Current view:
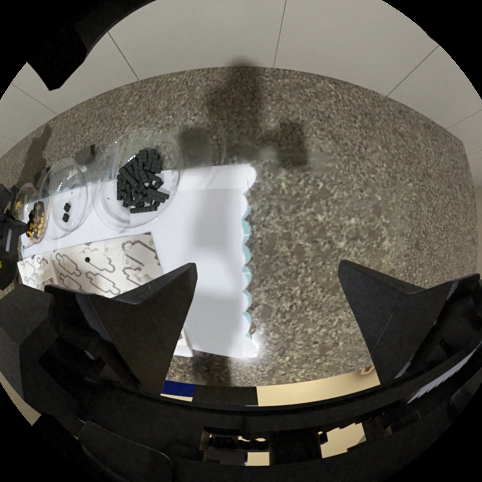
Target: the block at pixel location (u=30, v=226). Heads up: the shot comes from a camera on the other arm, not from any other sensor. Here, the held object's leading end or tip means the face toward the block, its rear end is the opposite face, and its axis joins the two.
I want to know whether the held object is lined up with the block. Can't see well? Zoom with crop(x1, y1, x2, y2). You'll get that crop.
crop(0, 160, 100, 260)
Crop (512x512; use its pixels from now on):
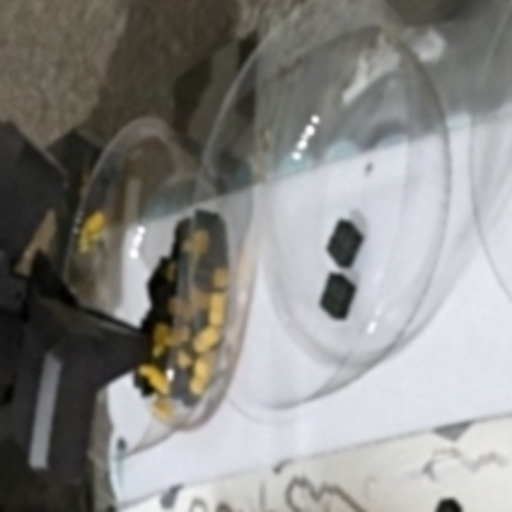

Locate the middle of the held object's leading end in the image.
(151,342)

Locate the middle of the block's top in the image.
(155,340)

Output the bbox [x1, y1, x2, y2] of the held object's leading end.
[147, 318, 155, 366]

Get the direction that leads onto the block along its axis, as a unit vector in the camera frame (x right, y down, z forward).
[0.00, -0.01, 1.00]

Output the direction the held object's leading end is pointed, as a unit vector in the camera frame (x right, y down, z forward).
[0.01, -0.02, 1.00]

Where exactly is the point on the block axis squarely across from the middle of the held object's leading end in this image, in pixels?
(147,339)

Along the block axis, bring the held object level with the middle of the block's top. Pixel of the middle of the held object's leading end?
(158,342)

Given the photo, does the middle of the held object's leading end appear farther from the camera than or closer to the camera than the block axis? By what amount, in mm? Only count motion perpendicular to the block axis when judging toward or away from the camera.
Hard to tell from this view: probably between 7.0 mm closer and 7.0 mm farther. I'd look again from closer, or from another side.

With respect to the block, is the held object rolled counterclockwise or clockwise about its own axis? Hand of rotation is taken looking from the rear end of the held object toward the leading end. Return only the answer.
Counterclockwise

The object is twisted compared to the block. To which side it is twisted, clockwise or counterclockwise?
Counterclockwise

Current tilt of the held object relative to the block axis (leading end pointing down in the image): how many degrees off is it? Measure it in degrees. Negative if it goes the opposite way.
-1
